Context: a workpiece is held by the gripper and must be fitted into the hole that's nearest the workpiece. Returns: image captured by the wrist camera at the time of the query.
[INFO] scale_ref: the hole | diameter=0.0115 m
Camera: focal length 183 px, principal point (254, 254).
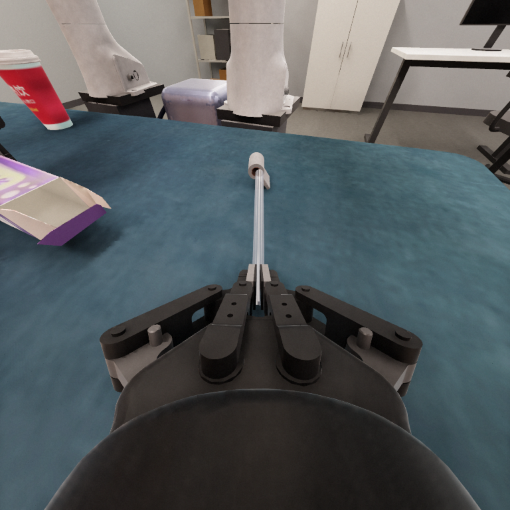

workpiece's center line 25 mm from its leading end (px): (259, 184)
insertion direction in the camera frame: [0.02, -0.78, 0.62]
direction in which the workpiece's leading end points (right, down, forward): [0.02, -0.84, 0.55]
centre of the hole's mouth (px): (256, 171)
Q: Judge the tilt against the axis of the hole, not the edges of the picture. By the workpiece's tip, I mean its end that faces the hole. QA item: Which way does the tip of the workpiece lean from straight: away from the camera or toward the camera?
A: The tip leans 5° toward the camera.
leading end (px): (259, 173)
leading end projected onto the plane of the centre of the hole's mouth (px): (259, 172)
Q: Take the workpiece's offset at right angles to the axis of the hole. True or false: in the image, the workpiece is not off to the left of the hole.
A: True
